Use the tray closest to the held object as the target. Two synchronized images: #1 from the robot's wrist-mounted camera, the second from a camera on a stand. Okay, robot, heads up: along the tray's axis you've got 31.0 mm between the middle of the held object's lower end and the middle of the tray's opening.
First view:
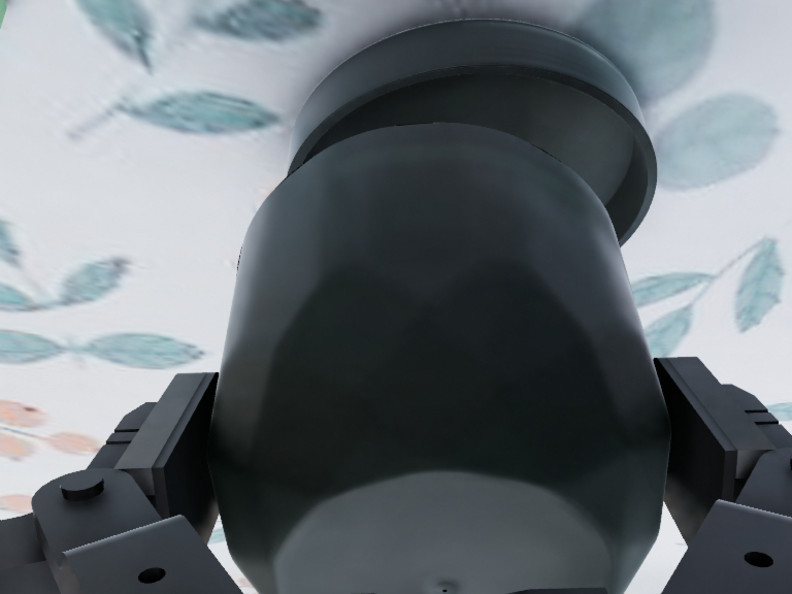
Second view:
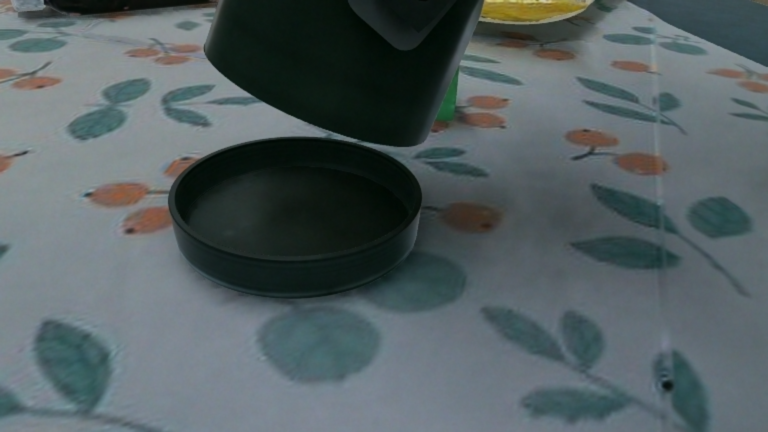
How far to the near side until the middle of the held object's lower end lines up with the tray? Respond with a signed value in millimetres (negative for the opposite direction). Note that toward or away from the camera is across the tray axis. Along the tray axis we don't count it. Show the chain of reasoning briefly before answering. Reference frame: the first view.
The first view: leading end at x=429, y=301, tray at x=468, y=207
The second view: leading end at x=321, y=87, tray at x=298, y=187
Let g be the gap along the axis, d the offset away from the first view's camera, and s the offset to the right in the first view
s ≈ -9.9 mm
In the first view it looks 17.8 mm out along the axis: 0.78 g + 0.63 d + 0.02 s = 17.8
In the second view it looks 8.2 mm across the axis (right is positive): -0.99 d + 0.14 s = 8.2
Solving: g = 30.9 mm, d = -9.7 mm
Answer: -9.7
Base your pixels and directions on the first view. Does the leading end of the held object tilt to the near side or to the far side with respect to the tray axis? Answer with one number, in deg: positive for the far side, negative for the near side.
21
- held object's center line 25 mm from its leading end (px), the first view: x=434, y=383
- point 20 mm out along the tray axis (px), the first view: x=475, y=279
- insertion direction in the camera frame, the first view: [-0.03, -0.83, 0.55]
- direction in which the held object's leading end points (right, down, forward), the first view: [0.00, -0.58, 0.82]
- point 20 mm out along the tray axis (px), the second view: x=296, y=133
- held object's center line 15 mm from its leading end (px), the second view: x=337, y=45
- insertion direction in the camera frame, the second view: [-0.05, 0.85, 0.52]
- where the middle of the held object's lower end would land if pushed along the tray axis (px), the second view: x=321, y=171
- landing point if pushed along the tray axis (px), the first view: x=422, y=183
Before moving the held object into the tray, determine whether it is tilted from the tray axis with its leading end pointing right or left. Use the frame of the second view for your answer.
left
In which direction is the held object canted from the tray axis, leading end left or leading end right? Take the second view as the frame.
left
